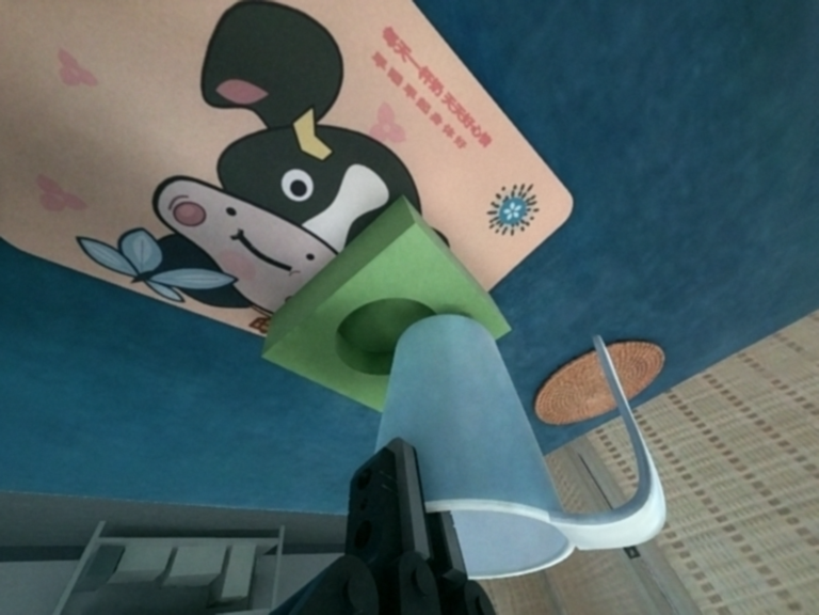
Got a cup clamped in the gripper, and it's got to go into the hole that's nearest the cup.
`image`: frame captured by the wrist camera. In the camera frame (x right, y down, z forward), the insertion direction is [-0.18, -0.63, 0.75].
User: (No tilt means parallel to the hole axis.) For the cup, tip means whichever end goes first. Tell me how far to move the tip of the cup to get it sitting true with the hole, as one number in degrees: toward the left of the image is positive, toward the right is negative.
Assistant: 11°
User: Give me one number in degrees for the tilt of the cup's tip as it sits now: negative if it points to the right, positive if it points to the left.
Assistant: -11°
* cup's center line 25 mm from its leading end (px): (447, 381)
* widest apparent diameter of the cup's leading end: 95 px
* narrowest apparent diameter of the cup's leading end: 68 px
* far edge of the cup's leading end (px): (450, 381)
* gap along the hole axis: 7.1 mm
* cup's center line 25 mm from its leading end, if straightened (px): (456, 382)
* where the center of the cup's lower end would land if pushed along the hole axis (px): (441, 342)
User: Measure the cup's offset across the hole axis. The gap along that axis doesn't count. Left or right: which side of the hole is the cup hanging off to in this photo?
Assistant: right
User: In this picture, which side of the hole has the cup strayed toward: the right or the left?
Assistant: It has strayed toward the right.
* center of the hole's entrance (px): (390, 340)
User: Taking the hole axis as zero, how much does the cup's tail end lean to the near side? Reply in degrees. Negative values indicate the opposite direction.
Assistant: 6
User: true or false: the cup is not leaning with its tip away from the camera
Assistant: false
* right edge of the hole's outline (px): (442, 326)
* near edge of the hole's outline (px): (375, 300)
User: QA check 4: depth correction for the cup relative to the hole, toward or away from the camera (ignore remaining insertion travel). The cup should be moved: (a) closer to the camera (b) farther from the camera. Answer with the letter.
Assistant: a
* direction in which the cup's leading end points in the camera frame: [0.03, -0.59, 0.81]
